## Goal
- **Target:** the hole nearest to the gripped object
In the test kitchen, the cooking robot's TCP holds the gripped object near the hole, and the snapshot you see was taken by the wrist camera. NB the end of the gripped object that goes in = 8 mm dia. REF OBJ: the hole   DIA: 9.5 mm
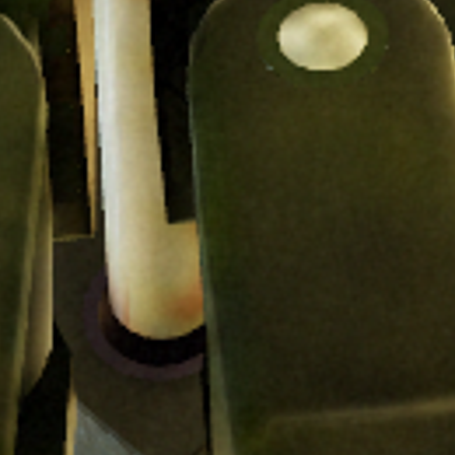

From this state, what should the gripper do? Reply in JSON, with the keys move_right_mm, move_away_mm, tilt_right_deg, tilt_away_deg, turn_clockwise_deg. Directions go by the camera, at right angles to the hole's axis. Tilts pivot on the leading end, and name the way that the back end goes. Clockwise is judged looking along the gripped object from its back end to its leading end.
{"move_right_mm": -0.2, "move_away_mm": 0.3, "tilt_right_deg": 1, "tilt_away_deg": -2, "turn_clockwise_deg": 0}
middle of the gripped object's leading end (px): (163, 295)
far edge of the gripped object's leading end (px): (162, 250)
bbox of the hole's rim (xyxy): [98, 256, 224, 366]
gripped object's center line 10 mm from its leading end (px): (160, 209)
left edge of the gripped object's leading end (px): (109, 297)
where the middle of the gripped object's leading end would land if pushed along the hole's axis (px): (163, 313)
